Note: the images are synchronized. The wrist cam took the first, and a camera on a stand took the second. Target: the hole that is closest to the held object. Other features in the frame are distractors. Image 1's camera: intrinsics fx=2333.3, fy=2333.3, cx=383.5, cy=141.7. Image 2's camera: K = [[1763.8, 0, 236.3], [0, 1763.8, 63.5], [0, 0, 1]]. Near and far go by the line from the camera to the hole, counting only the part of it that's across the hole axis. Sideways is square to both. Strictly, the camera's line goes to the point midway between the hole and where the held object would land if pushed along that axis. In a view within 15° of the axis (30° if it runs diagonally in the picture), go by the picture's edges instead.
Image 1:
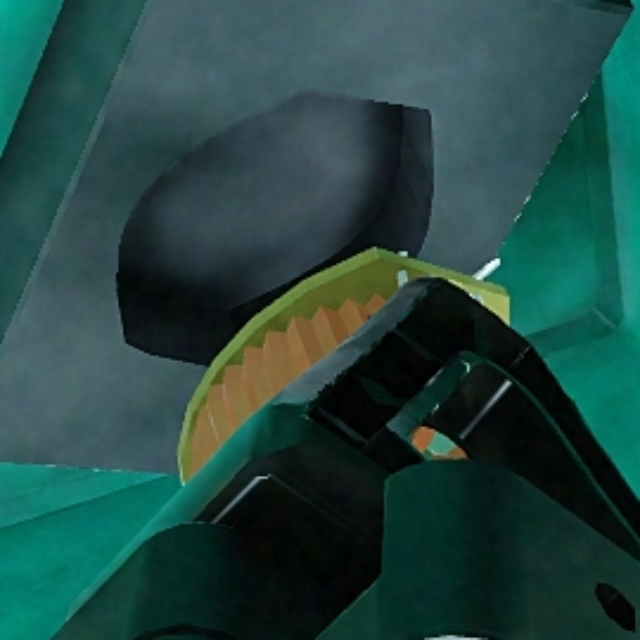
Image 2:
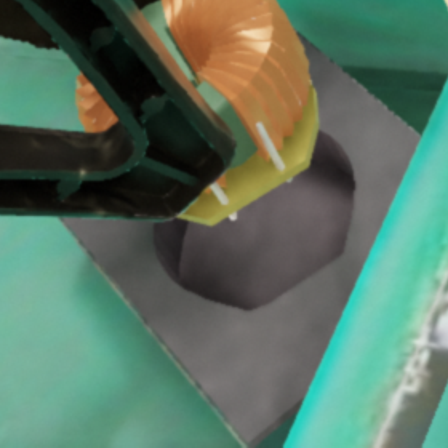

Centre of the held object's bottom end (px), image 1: [341, 386]
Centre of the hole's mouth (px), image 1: [276, 239]
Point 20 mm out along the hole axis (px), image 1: [335, 385]
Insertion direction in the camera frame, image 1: [-0.30, -0.63, 0.72]
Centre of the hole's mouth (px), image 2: [252, 207]
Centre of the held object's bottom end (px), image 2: [217, 123]
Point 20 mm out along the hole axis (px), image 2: [197, 119]
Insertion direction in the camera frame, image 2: [0.38, 0.65, 0.66]
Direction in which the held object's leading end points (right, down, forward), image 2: [0.38, 0.64, 0.66]
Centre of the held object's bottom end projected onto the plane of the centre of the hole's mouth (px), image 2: [266, 204]
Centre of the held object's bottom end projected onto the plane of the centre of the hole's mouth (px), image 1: [287, 252]

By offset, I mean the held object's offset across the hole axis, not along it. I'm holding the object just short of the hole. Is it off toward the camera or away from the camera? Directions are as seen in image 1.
It's off away from the camera.

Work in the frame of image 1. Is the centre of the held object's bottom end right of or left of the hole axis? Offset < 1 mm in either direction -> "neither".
neither
